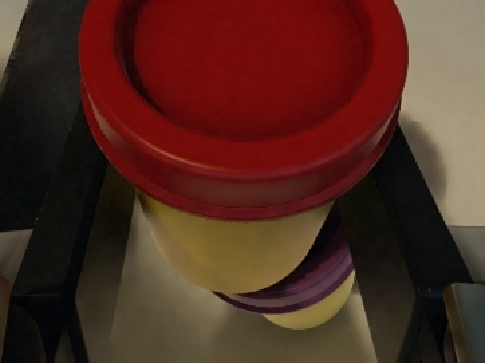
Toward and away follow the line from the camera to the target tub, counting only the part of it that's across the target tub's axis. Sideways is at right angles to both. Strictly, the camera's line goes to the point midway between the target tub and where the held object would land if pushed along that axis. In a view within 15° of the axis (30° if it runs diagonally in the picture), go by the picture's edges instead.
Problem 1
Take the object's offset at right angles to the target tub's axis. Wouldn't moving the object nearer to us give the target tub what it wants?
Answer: No

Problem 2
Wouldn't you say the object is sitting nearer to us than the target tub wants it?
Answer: Yes

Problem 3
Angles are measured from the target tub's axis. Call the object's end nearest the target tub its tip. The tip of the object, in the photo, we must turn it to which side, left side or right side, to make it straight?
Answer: right

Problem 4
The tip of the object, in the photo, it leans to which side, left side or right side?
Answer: left

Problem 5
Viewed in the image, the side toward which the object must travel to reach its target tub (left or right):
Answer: Right

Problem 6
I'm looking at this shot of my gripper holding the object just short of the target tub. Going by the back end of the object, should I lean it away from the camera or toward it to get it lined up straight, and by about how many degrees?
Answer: Away from the camera, 7°
